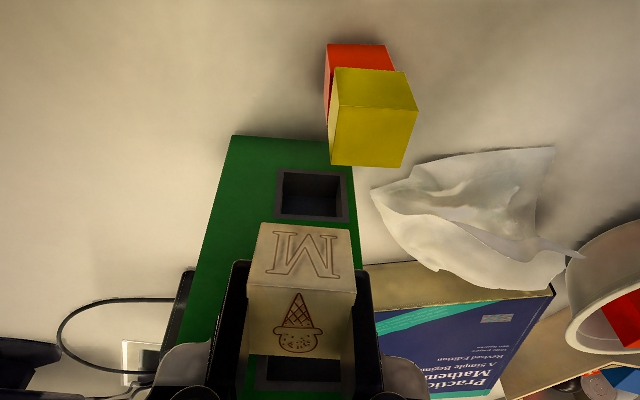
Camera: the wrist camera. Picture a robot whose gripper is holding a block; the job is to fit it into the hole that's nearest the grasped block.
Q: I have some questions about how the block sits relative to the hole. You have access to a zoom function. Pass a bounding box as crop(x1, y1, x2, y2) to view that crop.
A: crop(170, 200, 370, 400)
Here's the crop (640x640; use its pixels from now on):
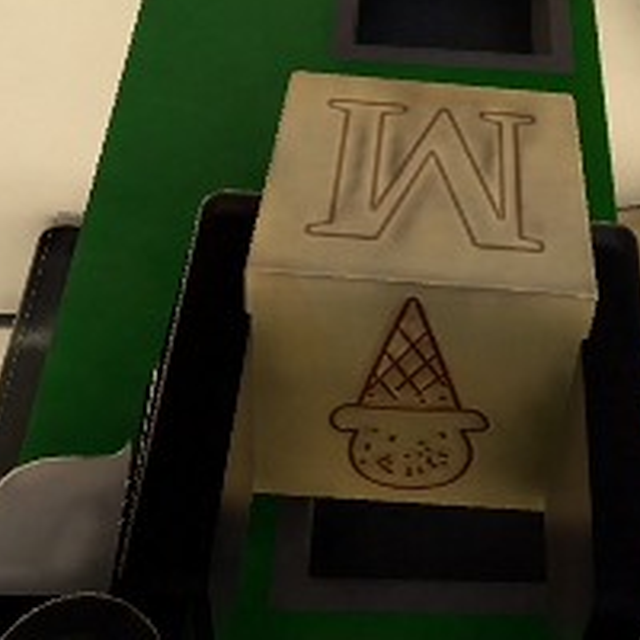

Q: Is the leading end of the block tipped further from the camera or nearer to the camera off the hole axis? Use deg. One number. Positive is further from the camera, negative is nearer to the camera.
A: -14

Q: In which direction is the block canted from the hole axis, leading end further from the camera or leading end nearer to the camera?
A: nearer

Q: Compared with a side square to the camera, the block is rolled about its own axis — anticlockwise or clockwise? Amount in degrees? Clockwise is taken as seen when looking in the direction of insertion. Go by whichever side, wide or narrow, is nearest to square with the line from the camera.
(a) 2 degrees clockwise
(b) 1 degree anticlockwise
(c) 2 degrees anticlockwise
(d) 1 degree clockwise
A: c

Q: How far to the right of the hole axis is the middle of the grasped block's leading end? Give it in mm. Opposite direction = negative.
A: -5.6
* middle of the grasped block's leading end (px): (406, 382)
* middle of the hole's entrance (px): (448, 441)
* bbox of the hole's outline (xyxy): [301, 317, 589, 584]
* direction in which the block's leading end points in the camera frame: [-0.11, 0.85, 0.52]
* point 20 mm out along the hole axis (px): (464, 359)
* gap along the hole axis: 13.4 mm
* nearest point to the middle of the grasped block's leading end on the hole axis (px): (458, 388)
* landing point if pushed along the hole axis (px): (399, 436)
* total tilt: 15 degrees
